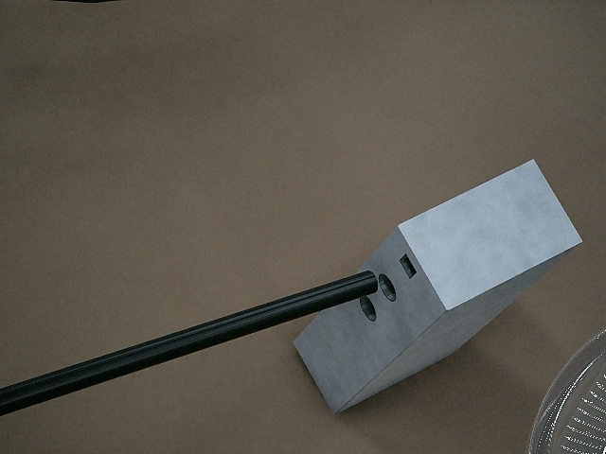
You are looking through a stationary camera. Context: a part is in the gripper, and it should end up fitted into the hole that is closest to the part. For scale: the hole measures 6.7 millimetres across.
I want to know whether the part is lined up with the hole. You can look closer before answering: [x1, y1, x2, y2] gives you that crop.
[290, 220, 430, 360]
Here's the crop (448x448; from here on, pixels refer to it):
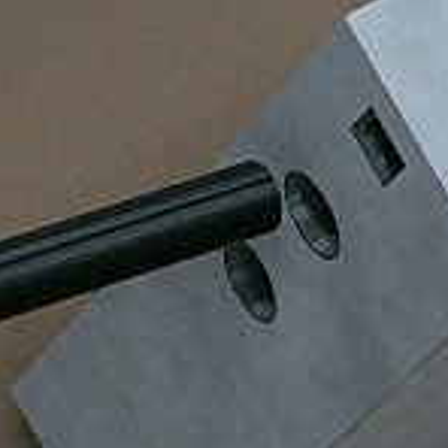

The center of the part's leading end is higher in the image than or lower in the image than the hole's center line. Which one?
higher

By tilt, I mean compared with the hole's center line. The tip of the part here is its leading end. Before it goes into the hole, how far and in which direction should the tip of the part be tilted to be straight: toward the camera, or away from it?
11° toward the camera

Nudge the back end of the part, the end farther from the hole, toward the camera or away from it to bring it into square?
Away from it

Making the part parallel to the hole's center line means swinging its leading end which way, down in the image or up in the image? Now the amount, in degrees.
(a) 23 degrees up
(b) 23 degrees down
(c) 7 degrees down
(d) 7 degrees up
d

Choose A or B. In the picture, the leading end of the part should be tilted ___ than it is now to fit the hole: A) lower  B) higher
B

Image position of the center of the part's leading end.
[258, 196]

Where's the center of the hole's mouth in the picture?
[312, 215]

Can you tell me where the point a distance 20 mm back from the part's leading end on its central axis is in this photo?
[49, 264]

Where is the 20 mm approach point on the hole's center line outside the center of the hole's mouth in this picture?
[95, 323]

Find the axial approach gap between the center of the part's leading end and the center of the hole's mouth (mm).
3.5 mm

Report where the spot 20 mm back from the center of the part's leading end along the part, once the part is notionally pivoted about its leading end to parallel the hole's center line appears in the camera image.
[40, 305]

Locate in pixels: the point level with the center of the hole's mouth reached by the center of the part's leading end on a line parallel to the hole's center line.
[295, 178]

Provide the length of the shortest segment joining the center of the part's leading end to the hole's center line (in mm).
3.1 mm
